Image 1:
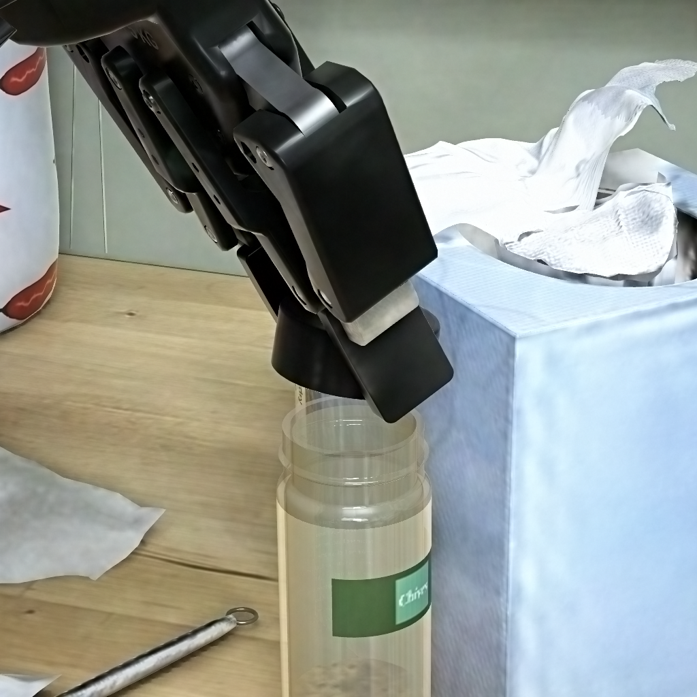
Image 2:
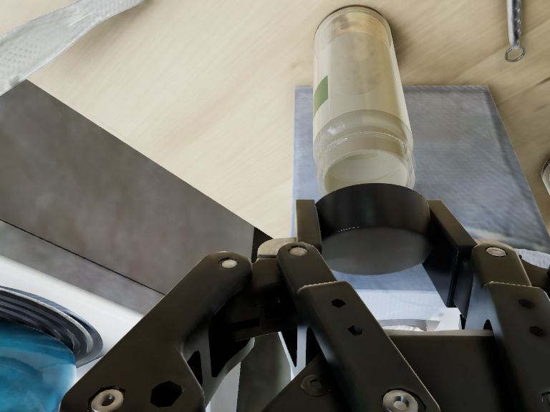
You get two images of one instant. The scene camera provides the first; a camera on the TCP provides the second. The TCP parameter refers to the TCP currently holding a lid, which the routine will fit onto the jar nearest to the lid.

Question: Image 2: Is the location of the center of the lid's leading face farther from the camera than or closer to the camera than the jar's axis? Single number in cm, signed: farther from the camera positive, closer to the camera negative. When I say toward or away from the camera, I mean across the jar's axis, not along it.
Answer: 0.00
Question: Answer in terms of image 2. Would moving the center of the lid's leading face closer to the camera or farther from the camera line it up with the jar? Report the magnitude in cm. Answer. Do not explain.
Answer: 0.00 cm
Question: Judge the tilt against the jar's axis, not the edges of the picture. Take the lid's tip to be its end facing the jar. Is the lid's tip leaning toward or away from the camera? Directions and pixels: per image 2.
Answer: It's leaning toward the camera.
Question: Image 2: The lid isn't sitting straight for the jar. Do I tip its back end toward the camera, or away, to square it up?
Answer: Toward
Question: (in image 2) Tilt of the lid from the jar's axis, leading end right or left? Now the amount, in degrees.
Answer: 1° right
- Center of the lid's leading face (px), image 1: x=352, y=371
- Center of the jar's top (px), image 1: x=353, y=423
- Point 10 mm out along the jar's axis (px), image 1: x=352, y=388
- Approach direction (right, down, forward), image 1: [0.01, 0.92, 0.40]
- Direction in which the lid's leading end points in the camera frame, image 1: [-0.13, 0.94, 0.31]
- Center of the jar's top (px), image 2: x=365, y=184
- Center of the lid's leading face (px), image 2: x=368, y=213
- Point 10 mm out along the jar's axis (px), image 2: x=367, y=204
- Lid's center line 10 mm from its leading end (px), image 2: x=370, y=238
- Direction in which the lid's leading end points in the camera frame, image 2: [0.04, -0.86, 0.51]
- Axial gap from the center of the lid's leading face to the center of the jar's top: 1.45 cm
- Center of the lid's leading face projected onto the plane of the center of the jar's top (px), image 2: x=365, y=184
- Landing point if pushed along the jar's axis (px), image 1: x=352, y=423
